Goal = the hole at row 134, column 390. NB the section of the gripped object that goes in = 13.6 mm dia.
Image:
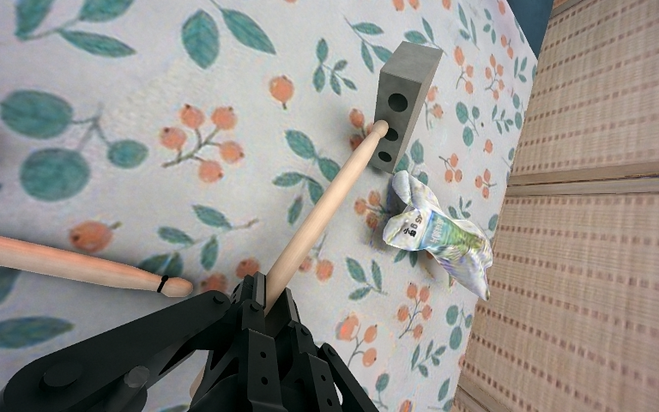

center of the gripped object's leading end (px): (384, 122)
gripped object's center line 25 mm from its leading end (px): (370, 143)
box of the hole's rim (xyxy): [382, 127, 398, 141]
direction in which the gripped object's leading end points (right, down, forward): [0.55, -0.81, 0.23]
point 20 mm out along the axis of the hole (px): (379, 150)
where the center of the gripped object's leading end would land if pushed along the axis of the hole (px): (384, 122)

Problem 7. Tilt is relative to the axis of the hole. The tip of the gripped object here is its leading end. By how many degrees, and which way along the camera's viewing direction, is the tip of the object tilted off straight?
2° toward the camera

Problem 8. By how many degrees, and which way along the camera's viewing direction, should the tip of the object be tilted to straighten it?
2° away from the camera

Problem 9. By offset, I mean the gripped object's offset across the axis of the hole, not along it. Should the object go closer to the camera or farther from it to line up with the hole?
Farther

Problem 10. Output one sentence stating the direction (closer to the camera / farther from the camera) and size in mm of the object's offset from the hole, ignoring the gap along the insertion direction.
The object is 8.8 mm closer to the camera.
